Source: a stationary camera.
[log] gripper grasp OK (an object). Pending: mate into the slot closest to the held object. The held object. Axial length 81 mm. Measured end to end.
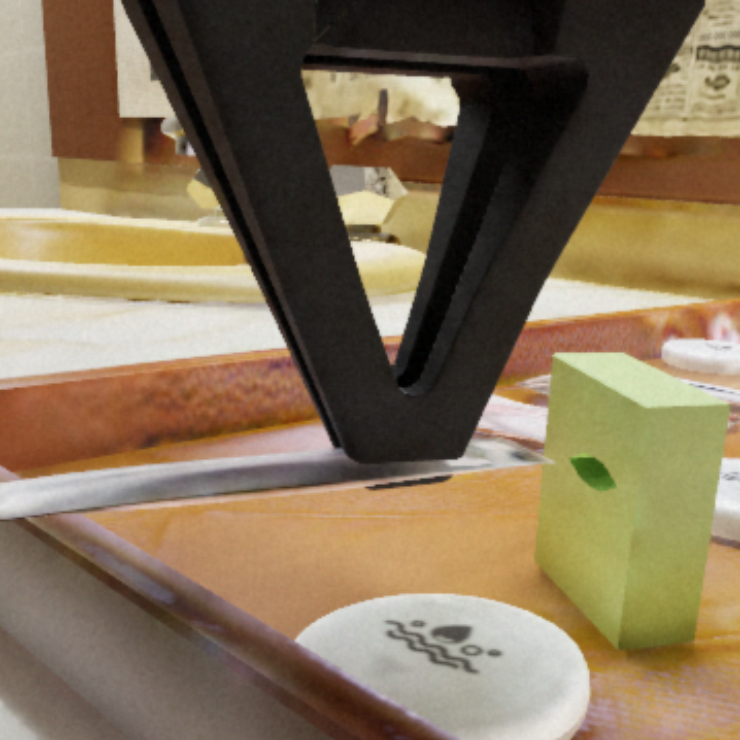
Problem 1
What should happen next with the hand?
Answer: Tilt the object's rear end 2° up in the image and 6° farther from the camera, pivoting on its leading end. Shift the object 4 mm down in the image and 3 mm farther from the camera. Then slide it straight in.
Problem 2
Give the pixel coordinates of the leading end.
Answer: [530, 448]
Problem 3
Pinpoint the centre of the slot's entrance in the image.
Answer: [591, 471]
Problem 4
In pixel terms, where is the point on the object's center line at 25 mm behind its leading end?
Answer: [385, 463]
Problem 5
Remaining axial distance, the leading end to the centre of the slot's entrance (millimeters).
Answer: 12 mm
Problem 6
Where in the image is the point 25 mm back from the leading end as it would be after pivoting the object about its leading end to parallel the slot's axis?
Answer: [380, 456]
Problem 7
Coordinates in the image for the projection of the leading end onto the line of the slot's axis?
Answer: [525, 475]
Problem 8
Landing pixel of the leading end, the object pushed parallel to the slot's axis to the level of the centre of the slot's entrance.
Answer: [598, 445]
